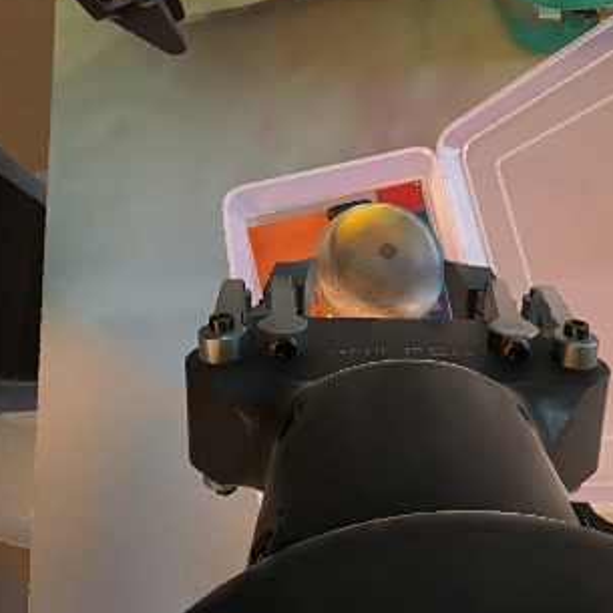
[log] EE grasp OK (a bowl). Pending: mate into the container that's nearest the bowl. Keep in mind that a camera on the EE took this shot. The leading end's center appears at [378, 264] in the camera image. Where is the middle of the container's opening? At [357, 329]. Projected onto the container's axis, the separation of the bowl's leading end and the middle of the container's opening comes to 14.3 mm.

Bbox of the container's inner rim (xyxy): [223, 146, 519, 547]
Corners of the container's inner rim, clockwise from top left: [223, 192], [430, 146], [519, 496], [269, 547]
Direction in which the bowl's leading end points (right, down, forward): [-0.04, 0.34, 0.94]
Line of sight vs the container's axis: 9 degrees
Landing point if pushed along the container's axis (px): [380, 271]

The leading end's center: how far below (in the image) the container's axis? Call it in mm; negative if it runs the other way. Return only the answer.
-25.8

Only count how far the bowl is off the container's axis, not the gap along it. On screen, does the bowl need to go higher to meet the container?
No

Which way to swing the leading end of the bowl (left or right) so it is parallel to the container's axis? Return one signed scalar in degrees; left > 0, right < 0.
-8

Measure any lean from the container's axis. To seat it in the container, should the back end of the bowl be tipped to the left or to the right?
left

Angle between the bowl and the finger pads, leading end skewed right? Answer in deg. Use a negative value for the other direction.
0

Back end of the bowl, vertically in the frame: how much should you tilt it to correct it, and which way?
4°, down
